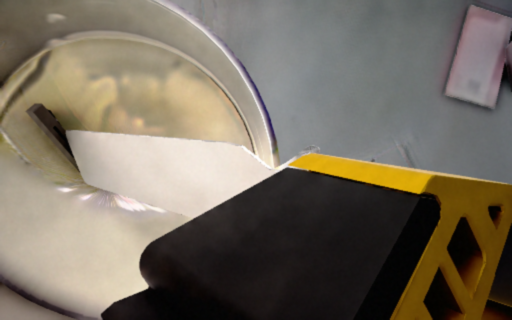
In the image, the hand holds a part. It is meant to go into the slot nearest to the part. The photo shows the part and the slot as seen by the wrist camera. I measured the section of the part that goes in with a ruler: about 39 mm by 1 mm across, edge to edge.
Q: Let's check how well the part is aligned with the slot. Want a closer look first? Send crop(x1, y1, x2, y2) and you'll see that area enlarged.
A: crop(40, 70, 230, 260)
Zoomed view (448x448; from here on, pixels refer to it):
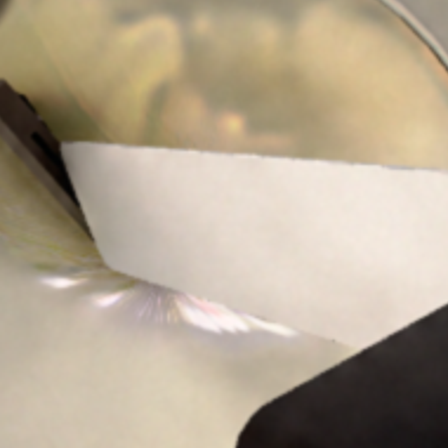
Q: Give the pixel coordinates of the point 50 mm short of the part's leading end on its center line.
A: [139, 216]
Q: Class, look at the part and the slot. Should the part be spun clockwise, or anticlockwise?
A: anticlockwise
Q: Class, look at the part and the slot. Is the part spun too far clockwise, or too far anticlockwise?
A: clockwise
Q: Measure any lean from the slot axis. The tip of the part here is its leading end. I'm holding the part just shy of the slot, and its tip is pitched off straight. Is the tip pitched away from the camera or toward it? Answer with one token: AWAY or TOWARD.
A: AWAY
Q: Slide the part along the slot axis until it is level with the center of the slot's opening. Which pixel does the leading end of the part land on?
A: [73, 202]
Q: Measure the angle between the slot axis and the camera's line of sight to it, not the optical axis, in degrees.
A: 20°
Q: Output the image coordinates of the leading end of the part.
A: [81, 204]
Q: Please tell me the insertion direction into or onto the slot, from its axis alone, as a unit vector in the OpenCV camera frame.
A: [-0.61, -0.07, 0.79]
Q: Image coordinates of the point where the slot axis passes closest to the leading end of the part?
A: [86, 187]
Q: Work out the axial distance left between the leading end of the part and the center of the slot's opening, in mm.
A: 6.3 mm
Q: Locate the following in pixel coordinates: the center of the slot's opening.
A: [78, 186]
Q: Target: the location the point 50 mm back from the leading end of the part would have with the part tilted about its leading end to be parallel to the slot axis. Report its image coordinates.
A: [151, 217]
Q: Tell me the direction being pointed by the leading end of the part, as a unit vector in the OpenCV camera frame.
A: [-0.55, -0.07, 0.83]
